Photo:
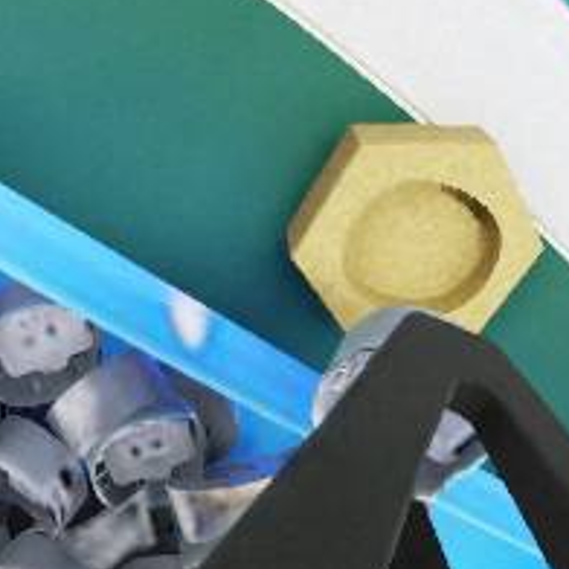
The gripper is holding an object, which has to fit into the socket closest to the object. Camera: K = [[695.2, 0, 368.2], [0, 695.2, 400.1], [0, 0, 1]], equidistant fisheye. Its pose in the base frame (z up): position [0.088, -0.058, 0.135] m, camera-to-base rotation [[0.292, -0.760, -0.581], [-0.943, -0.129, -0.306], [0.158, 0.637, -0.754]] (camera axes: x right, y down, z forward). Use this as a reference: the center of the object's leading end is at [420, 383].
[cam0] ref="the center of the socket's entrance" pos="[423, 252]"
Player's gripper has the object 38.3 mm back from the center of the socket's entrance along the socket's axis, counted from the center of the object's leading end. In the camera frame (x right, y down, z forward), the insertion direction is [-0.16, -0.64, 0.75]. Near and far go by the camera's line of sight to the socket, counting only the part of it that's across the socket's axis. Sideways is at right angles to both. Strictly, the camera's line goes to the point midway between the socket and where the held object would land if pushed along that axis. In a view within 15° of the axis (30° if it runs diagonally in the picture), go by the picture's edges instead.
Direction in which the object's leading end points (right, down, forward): [0.24, -0.54, 0.81]
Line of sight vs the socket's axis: 31°
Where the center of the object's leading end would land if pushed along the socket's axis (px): [379, 266]
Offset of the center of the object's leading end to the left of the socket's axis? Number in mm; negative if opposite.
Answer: +9.3
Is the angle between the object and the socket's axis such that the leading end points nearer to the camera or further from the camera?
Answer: Further
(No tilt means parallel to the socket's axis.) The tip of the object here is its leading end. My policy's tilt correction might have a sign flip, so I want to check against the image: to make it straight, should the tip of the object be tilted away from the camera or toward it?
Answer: The tip should be tilted toward the camera.
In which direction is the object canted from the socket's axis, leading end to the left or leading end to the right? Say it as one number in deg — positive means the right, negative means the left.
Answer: +19
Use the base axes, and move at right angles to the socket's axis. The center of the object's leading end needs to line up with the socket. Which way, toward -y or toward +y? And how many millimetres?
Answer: 7.9 mm -y
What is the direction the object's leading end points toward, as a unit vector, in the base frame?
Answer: [0.01, -0.40, -0.92]
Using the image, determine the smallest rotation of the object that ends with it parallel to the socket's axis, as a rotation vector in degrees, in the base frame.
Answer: [23, 1, 0]
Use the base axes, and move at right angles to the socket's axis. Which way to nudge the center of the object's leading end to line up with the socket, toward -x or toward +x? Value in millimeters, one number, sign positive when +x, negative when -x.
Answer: +5.1
